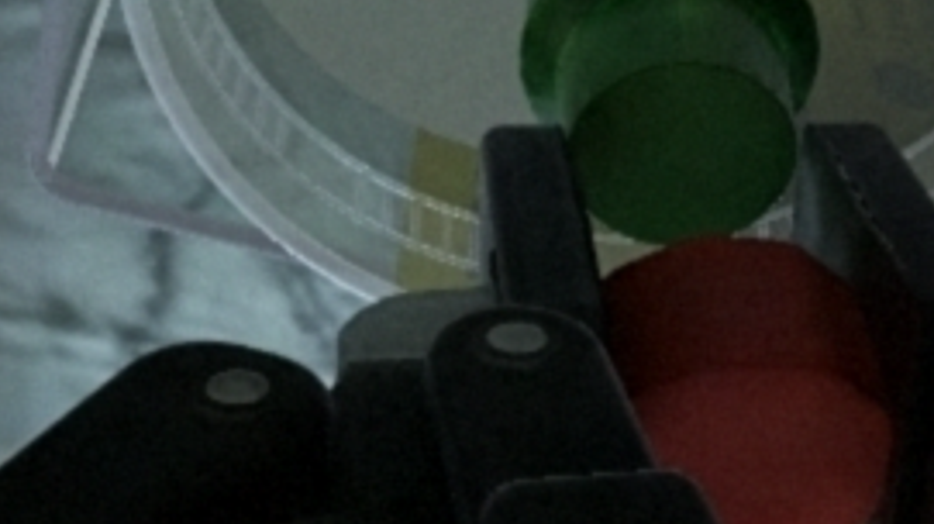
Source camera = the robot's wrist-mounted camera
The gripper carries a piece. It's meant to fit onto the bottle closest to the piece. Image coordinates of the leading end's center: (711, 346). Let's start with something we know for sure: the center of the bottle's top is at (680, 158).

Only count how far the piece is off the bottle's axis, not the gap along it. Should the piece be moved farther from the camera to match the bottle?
No

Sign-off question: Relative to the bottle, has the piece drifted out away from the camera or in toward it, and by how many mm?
Out away from the camera, 3.0 mm

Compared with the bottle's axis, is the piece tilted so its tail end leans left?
no

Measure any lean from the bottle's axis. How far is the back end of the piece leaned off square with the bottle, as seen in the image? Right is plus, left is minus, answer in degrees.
4.6°

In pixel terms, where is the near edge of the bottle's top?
(669, 63)

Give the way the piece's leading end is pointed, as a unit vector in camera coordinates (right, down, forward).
[-0.03, -0.59, 0.81]

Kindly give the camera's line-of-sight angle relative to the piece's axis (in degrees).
42.9

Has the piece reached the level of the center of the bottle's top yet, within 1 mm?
no

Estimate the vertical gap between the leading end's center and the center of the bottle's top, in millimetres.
21.0

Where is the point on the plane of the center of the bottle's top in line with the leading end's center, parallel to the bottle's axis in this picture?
(692, 184)

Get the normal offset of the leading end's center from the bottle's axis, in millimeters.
3.1
